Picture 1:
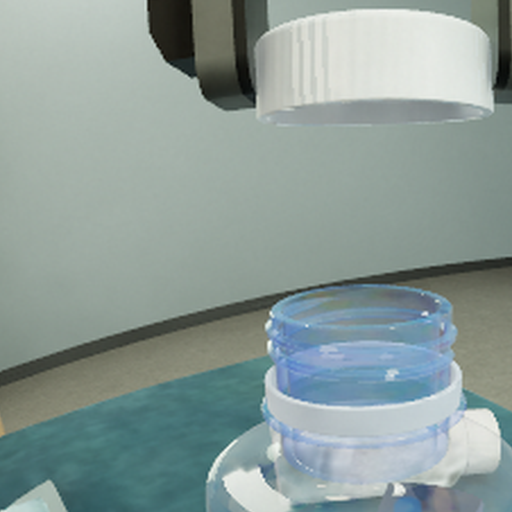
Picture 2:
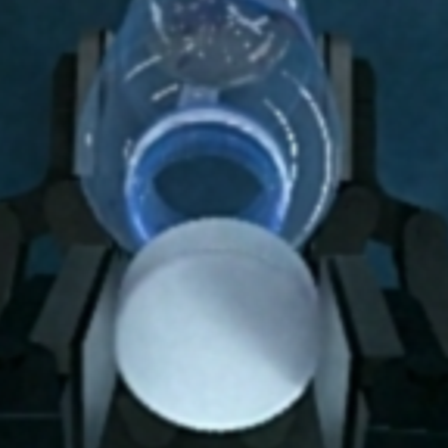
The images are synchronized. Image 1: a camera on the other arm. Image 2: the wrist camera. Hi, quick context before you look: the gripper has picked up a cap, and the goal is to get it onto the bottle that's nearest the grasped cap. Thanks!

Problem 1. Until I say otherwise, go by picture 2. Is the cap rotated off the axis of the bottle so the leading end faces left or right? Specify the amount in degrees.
right, 1°
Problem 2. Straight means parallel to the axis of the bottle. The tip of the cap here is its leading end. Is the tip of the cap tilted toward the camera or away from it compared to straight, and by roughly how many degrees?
Away from the camera, 4°
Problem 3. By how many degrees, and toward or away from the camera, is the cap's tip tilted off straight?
4 degrees, away from the camera.
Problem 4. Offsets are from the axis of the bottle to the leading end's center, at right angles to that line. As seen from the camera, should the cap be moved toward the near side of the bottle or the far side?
near
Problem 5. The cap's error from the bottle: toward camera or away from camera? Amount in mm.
Away from camera, 3.1 mm.
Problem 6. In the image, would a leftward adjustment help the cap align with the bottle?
Yes
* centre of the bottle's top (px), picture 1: x=360, y=303
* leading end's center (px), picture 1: x=375, y=114
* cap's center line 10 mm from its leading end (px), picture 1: x=372, y=48
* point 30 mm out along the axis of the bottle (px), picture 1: x=353, y=110
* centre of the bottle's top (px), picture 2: x=205, y=216
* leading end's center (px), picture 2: x=218, y=310
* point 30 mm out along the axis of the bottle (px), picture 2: x=200, y=295
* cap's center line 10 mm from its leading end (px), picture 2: x=216, y=338
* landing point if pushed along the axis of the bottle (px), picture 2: x=220, y=232
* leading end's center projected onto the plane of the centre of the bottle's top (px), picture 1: x=380, y=308
